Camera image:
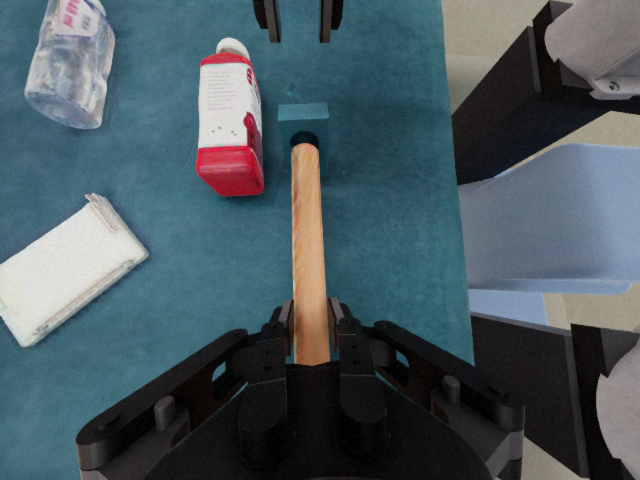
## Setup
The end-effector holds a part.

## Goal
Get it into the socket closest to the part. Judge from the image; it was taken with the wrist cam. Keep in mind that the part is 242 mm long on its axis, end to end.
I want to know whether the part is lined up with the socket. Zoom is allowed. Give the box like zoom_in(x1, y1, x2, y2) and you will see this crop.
zoom_in(220, 70, 380, 230)
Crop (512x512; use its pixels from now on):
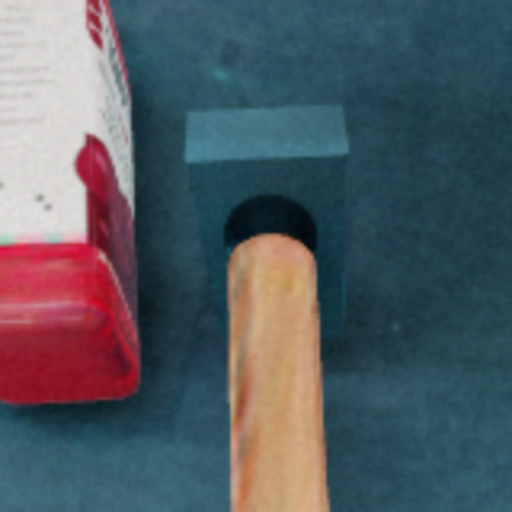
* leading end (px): (271, 263)
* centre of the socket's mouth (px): (270, 238)
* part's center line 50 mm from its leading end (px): (277, 412)
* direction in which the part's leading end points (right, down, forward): [-0.05, -0.96, 0.27]
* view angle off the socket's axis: 37°
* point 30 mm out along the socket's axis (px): (273, 307)
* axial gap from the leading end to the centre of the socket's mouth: 13.4 mm
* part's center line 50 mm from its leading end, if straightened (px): (276, 391)
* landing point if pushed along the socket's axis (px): (270, 234)
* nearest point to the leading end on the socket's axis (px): (271, 268)
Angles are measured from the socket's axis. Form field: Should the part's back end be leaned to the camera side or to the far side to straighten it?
The back end should be leaned 12° to the camera side.
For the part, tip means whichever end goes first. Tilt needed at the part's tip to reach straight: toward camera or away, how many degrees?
Away, 12°
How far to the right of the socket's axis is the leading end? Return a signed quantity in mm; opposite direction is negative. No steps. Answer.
0.1
